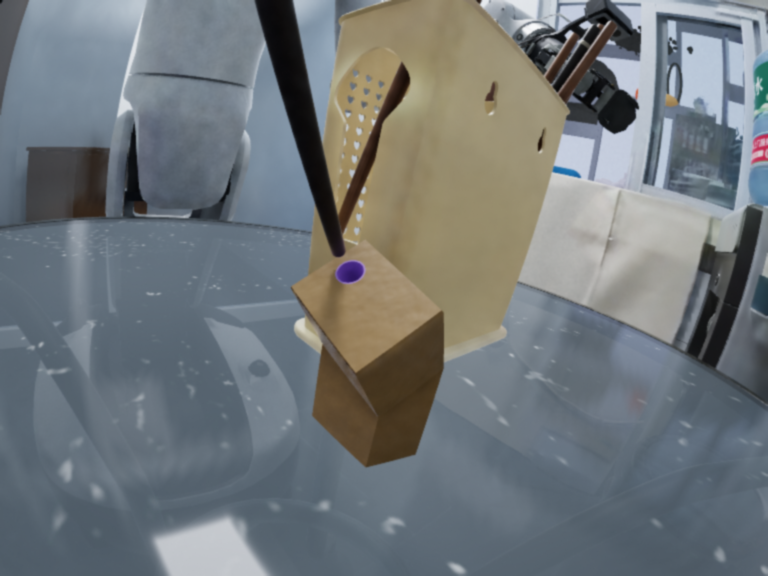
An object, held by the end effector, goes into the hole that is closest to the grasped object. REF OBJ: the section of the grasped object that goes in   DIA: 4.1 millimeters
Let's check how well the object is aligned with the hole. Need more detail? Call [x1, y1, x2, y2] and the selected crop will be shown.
[270, 160, 440, 330]
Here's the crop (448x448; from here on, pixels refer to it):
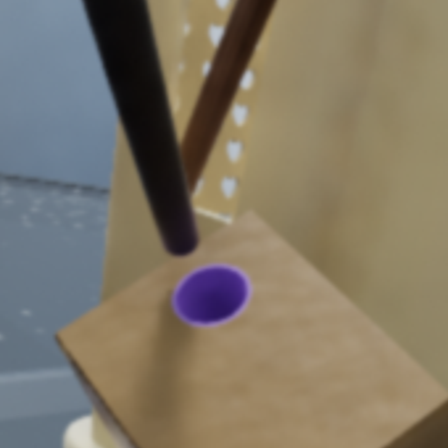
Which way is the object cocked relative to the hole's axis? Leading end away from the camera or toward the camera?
Away
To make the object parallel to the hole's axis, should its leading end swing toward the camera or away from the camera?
Toward
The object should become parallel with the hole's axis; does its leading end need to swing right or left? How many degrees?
2 degrees right
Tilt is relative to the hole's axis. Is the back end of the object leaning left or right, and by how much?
Right, 2°
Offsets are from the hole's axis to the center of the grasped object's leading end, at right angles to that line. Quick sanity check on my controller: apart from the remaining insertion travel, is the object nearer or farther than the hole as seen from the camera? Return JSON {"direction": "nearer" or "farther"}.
{"direction": "farther"}
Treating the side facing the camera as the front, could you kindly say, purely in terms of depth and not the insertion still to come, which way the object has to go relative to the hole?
Toward the front
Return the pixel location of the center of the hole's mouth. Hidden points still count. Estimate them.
(211, 294)
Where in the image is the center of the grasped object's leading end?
(182, 245)
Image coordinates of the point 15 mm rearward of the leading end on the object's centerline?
(152, 137)
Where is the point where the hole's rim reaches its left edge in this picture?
(177, 306)
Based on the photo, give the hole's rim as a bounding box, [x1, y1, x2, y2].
[176, 267, 247, 323]
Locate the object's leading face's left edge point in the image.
(163, 251)
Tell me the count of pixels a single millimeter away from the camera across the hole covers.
8.0
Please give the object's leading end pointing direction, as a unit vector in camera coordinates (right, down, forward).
[0.06, 0.51, 0.86]
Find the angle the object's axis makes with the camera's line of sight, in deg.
38
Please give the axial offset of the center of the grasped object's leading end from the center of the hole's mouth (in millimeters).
2.7
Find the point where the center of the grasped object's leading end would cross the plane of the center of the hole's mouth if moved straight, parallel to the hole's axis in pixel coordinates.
(188, 264)
